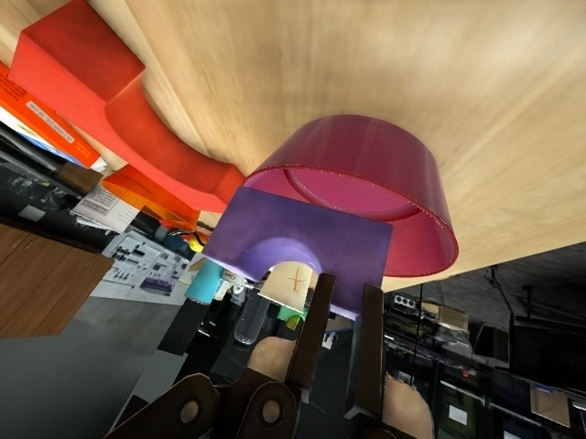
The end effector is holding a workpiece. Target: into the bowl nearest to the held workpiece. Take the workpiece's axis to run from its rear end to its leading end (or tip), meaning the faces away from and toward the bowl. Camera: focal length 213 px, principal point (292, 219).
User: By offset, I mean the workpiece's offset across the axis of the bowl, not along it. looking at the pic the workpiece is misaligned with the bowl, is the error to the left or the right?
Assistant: to the left

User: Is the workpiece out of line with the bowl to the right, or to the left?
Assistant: left

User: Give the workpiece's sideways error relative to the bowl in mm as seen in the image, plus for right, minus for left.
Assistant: -14 mm

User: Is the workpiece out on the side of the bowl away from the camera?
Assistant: No
